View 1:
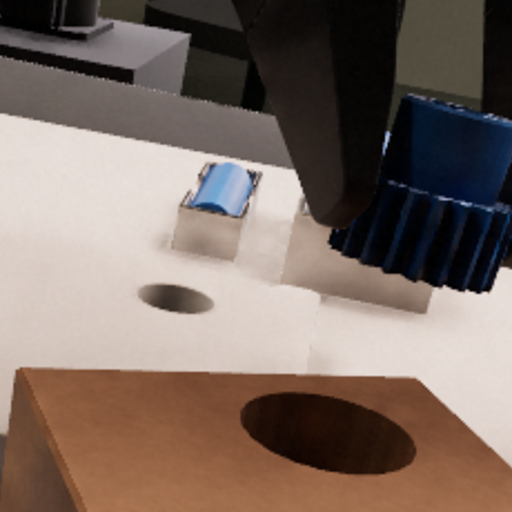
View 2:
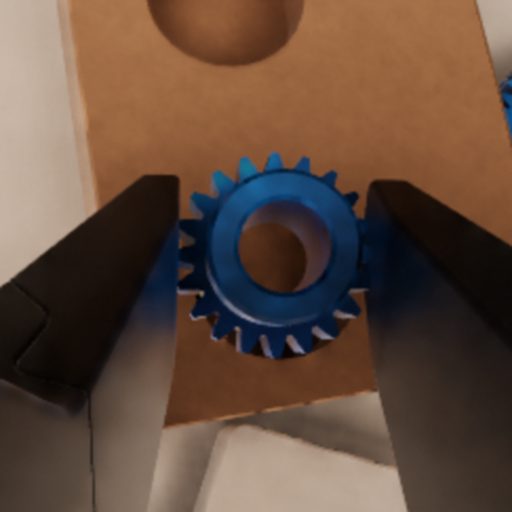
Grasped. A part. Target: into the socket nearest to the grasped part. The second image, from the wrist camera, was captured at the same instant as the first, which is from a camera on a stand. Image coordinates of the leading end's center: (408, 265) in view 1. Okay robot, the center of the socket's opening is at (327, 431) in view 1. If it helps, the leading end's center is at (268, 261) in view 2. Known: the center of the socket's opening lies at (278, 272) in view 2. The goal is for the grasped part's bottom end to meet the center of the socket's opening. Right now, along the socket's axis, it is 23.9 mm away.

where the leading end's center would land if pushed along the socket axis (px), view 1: (364, 426)
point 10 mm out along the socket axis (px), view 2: (293, 260)
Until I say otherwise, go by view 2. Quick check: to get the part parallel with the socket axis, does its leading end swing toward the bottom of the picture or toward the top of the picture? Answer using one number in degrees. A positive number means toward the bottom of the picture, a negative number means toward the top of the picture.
+6
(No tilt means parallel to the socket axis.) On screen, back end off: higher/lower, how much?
Lower, 6°
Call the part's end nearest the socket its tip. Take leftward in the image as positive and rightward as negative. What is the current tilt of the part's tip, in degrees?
-6°
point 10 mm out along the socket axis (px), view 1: (344, 365)
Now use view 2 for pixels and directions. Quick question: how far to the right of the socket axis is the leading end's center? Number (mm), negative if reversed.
-6
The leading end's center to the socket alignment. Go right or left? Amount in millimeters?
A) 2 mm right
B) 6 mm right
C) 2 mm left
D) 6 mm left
B
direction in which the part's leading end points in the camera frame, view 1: [-0.23, 0.90, 0.37]
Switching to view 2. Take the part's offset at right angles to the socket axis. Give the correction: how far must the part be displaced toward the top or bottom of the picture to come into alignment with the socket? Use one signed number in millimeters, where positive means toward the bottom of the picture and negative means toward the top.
-3 mm
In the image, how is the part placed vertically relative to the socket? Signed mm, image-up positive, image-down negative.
-3 mm
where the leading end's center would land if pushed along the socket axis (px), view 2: (235, 290)
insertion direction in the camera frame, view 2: [-0.11, 0.25, 0.96]
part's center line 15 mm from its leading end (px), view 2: (280, 250)
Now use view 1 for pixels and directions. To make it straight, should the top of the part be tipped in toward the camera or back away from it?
It should be tipped 7 degrees in toward the camera.
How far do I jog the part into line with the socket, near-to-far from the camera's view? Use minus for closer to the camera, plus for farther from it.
-5 mm
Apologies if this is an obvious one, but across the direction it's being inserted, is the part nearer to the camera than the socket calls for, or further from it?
further
